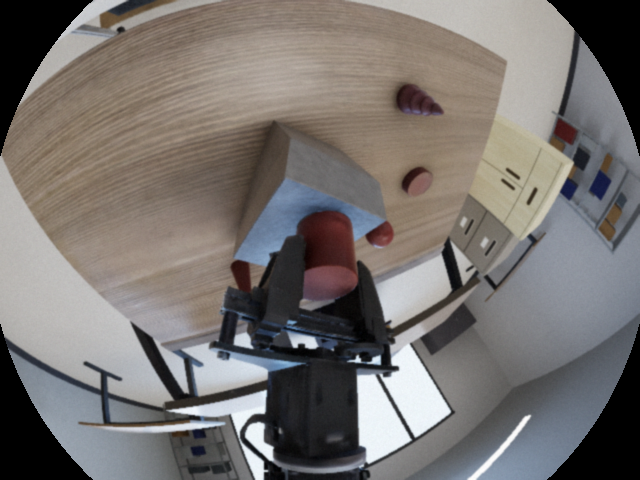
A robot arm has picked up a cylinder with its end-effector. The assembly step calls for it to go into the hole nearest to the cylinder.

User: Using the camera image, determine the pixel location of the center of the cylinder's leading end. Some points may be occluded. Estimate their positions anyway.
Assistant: [323, 232]

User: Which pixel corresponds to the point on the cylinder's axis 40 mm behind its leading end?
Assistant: [324, 285]

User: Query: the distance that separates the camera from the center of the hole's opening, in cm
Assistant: 16.2 cm

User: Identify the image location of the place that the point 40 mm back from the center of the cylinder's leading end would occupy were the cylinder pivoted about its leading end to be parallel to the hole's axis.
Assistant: [324, 290]

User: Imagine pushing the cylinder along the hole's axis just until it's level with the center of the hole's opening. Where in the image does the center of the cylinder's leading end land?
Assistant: [323, 222]

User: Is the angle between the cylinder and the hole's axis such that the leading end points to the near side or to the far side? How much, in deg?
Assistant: far side, 11 deg

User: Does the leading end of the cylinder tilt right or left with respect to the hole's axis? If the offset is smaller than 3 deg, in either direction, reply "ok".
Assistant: ok

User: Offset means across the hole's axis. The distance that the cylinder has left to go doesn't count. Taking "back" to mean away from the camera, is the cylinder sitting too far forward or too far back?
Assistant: too far forward

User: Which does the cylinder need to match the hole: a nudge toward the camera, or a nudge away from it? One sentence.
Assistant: It needs a nudge away from the camera.
